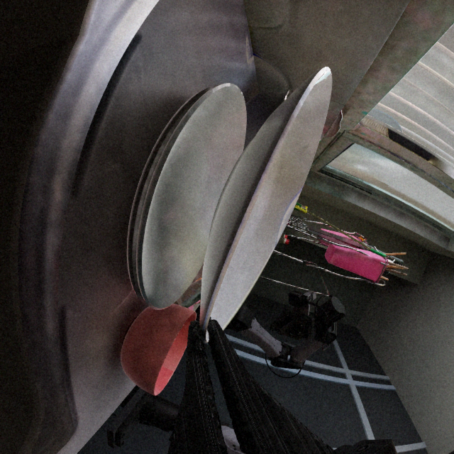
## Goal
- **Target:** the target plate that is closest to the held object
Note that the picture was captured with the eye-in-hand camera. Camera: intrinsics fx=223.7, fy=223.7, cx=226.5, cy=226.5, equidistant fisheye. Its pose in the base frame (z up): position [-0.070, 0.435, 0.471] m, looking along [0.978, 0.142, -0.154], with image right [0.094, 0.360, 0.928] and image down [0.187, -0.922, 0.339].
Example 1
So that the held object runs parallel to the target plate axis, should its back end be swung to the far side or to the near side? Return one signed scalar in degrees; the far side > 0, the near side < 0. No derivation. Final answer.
8
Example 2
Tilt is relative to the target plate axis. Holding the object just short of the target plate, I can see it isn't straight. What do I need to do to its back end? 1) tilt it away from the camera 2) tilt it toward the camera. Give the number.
1
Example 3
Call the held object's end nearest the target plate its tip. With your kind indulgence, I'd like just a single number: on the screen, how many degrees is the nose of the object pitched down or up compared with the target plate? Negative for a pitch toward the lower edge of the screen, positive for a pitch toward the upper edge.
+5°
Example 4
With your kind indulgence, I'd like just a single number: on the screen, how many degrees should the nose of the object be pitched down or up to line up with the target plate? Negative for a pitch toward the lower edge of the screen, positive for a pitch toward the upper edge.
-5°
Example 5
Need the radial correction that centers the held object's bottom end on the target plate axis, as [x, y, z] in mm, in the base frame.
[29.3, -7.0, 0.0]
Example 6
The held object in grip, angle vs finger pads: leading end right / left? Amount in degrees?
left, 46°
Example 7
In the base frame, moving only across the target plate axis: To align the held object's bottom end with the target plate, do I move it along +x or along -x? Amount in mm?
Can't tell exactly from this view: probably between 21.0 mm +x and 32.0 mm +x. I'd look again from closer, or from another side.
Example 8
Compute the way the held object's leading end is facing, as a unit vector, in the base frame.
[0.12, 0.13, -0.99]
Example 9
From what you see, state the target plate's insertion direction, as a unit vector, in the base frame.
[0.00, 0.00, -1.00]
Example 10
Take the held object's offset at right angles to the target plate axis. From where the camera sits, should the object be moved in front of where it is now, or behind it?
behind
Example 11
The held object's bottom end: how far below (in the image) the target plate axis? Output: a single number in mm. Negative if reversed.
-14.3
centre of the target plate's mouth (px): (208, 202)
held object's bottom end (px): (247, 197)
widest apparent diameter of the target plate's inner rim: 223 px
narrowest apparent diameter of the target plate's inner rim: 72 px
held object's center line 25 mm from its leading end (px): (278, 211)
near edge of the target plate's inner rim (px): (155, 192)
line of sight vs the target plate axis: 74°
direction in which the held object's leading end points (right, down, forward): [-0.86, -0.43, 0.28]
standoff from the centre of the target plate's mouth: 34.6 mm
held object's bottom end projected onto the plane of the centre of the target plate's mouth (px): (205, 183)
